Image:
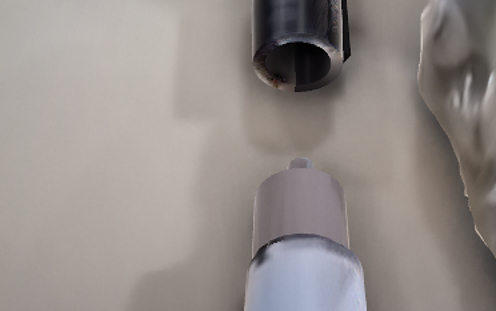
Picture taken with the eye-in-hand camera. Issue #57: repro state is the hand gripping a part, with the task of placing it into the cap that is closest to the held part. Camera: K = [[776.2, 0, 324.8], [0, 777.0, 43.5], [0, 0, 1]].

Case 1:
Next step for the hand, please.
Tilt the part's rear end 10 degrees away from the viewer, pivoting on its leading end. Move the part 2.7 mm away from the viewer. Then push it straight in.
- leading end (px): [300, 161]
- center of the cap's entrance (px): [298, 64]
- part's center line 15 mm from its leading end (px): [301, 224]
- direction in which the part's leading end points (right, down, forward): [-0.04, -0.59, 0.80]
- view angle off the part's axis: 45 degrees
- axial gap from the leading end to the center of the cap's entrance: 26.2 mm
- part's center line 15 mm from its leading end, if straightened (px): [301, 234]
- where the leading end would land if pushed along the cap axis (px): [299, 55]
